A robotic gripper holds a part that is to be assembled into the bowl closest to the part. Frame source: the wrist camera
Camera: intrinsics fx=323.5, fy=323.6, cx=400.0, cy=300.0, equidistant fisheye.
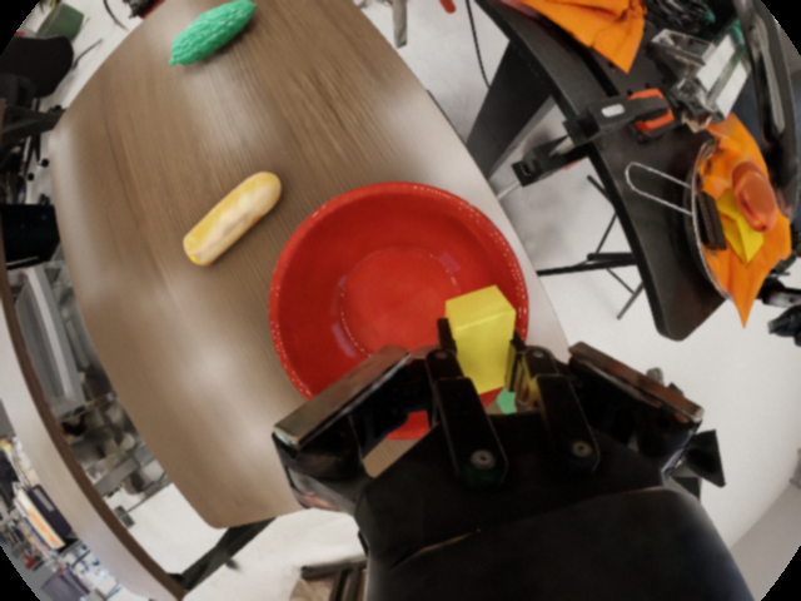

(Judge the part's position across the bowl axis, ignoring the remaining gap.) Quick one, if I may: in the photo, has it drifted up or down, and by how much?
Down, 2 mm
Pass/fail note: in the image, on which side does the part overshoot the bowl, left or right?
Right
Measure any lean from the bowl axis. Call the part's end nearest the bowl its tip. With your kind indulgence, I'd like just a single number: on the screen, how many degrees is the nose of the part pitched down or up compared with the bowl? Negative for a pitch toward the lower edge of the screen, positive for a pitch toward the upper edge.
+13°
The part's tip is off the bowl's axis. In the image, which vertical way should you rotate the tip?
Down
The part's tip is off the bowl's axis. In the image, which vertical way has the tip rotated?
Up
